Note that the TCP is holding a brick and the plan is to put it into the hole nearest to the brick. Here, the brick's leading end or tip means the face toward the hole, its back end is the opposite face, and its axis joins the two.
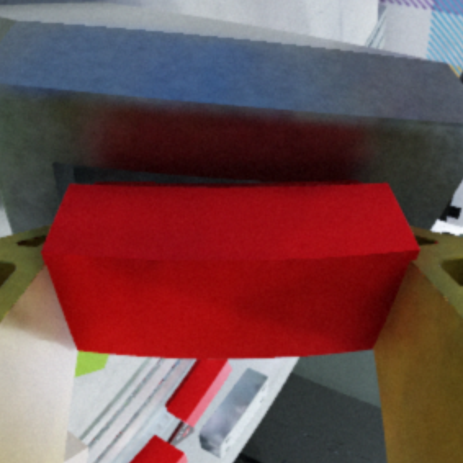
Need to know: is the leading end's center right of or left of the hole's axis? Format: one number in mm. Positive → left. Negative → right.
-6.9
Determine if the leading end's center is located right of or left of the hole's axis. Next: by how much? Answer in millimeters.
right, 6.9 mm
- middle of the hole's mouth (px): (197, 225)
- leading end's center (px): (228, 229)
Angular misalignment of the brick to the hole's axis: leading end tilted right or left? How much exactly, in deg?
right, 1°
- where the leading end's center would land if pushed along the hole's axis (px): (227, 215)
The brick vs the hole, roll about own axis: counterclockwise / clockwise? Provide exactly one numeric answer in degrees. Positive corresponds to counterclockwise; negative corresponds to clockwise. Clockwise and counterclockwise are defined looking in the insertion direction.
7
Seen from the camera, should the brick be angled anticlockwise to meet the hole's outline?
No
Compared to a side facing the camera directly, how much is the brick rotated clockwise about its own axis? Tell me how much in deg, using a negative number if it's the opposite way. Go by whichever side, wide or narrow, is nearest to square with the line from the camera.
3
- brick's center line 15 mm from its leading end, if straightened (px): (230, 287)
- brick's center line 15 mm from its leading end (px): (229, 280)
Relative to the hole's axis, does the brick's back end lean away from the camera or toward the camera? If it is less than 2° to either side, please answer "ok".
toward
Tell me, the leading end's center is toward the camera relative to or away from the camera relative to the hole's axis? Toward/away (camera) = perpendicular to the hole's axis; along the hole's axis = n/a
toward
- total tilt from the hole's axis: 9°
